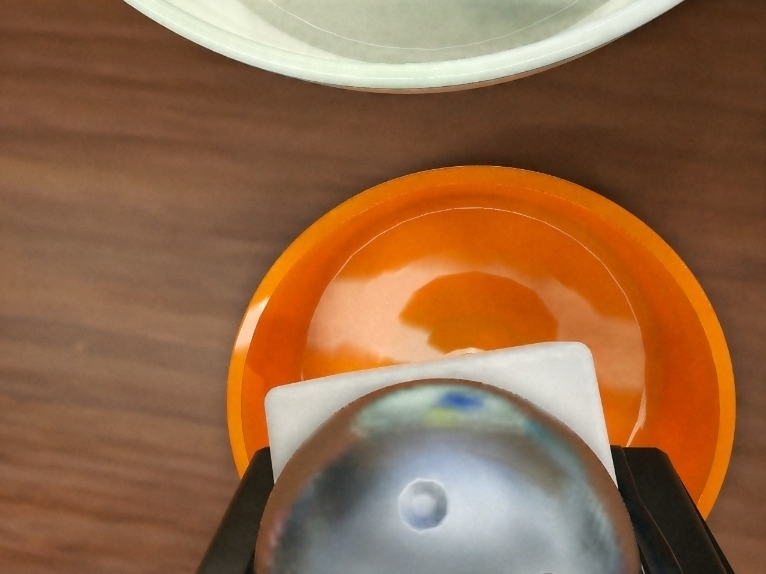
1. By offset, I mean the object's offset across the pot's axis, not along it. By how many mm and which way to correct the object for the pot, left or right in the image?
2.0 mm right
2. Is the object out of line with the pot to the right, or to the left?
left
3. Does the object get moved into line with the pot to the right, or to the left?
right
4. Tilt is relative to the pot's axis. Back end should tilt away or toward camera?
away
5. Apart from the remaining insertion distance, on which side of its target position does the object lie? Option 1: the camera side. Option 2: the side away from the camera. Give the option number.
2
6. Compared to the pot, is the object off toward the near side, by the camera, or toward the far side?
Toward the far side, 0.7 mm.
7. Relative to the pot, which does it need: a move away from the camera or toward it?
toward
